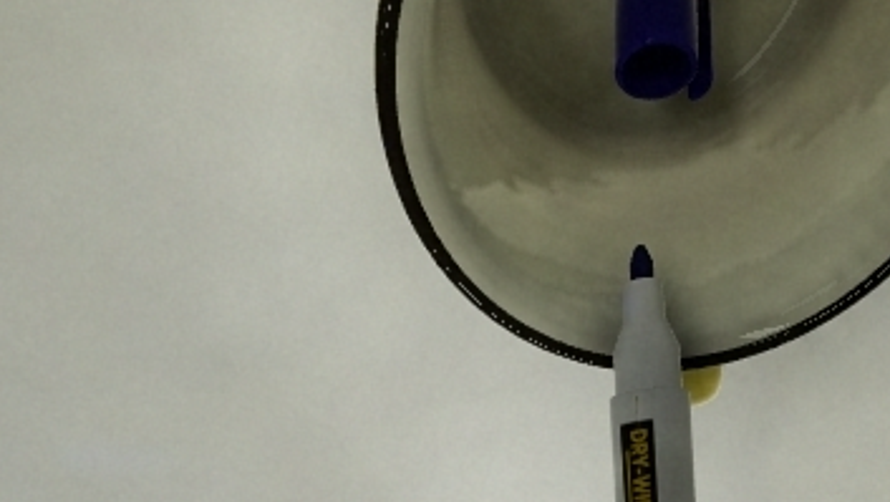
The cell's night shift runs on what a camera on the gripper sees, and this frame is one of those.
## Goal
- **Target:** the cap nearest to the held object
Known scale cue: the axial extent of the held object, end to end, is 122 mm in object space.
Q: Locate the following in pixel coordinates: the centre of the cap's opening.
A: (655, 71)
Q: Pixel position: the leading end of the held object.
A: (640, 244)
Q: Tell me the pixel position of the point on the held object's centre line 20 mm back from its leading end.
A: (646, 352)
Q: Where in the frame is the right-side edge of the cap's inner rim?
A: (691, 66)
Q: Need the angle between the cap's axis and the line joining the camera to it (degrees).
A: 51
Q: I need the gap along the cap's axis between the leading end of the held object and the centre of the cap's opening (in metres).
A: 0.035
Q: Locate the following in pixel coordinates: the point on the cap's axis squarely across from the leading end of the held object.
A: (657, 243)
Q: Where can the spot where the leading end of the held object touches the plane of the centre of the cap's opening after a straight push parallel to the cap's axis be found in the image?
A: (638, 72)
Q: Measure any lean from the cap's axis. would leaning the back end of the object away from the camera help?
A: no
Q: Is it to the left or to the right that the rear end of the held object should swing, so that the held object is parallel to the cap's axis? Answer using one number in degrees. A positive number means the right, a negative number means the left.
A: -3
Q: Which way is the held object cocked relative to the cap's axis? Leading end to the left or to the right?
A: Left
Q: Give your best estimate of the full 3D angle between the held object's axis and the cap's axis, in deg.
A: 9
